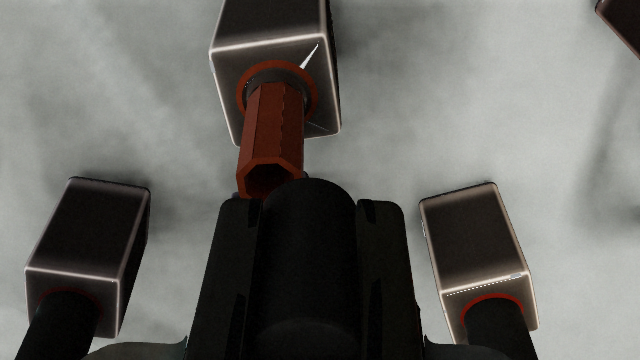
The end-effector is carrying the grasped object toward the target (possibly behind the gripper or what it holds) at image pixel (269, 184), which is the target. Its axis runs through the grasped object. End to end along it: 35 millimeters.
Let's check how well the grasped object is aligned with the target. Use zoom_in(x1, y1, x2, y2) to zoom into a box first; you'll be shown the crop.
zoom_in(70, 0, 430, 360)
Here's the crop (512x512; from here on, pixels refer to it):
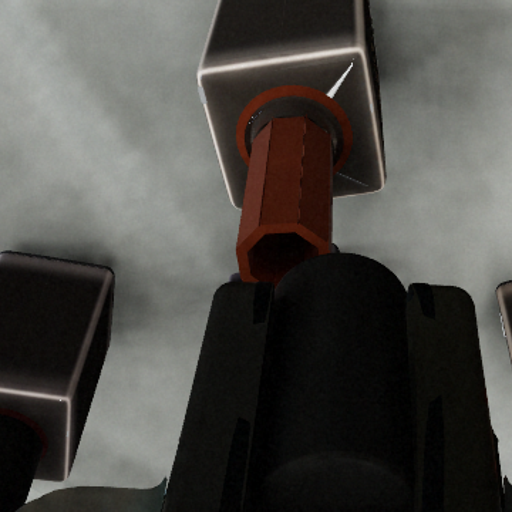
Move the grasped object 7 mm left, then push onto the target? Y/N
No. Swing the grasped object's rear end 7.3° away from the camera, pivoting on its leading end. Then make that move, and slide it straight on.
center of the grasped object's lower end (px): (340, 312)
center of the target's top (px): (283, 261)
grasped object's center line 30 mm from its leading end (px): (338, 490)
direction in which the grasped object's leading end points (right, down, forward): [-0.01, -0.49, 0.87]
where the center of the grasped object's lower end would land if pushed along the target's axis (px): (340, 262)
